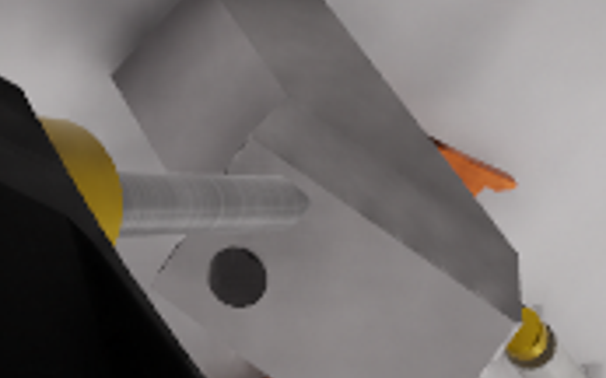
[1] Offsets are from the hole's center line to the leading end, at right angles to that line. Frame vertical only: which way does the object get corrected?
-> Toward the bottom
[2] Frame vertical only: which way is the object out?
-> Toward the top
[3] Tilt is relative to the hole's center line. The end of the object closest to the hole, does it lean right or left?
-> It leans right.
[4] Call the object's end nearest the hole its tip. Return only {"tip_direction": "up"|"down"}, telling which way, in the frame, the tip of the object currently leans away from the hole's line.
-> {"tip_direction": "down"}
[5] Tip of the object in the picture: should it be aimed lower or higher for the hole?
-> higher
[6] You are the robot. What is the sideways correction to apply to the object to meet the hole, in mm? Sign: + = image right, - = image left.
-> -9.3 mm
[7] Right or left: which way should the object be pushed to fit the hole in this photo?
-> It should be pushed to the left.
